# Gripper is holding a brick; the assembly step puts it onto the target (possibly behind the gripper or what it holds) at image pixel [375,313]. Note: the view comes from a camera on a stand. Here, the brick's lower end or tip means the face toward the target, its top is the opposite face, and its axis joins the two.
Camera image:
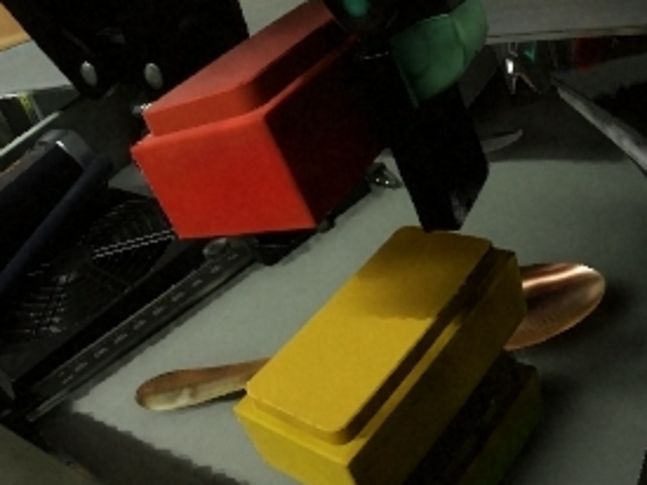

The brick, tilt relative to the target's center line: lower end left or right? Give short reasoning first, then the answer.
Lower end at (333, 141)
20 mm back along its center line: (291, 49)
If it were straight, that would be at (299, 48)
The difference has a component of 8.5 px left
At about 5.4 px/mm, that's 8.5 / 5.4 = 1.6 mm
Its top leans asin(1.6 / 20) = 5° that way, so its lower end points right
Answer: Right
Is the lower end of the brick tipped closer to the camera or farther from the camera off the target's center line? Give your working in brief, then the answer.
If it were straight, the brick would be seen about 66° from end-on
It's seen about 72° from end-on
Its top leans 72 - 66 = 6° farther from the camera, so its lower end points closer to the camera
Answer: Closer
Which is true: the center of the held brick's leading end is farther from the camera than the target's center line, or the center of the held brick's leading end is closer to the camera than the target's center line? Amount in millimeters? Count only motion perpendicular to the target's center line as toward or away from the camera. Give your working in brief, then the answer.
Lower end at (333, 141), target at (375, 313)
Gap along the axis ≈ 35.2 mm
Pushed straight on, it lands at (382, 280)
Its miss has a component of 28.3 px farther from the camera
Scale that way ≈ 2.85 px/mm
Offset = 28.3 / 2.85 = 9.9 mm
Answer: 9.9 mm farther
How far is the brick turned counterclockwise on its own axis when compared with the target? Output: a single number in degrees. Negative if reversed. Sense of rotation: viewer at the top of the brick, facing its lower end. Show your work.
Across its lower end, its midline runs from (273, 153) to (403, 128)
Matched to the target, that would run from (282, 145) to (395, 136)
So it's rolled about 11° counterclockwise
Answer: +11
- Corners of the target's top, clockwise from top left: (401, 222), (499, 239), (336, 436), (237, 389)
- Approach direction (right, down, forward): [0.34, 0.83, 0.43]
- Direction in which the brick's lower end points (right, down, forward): [0.42, 0.85, 0.32]
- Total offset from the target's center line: 10.6 mm
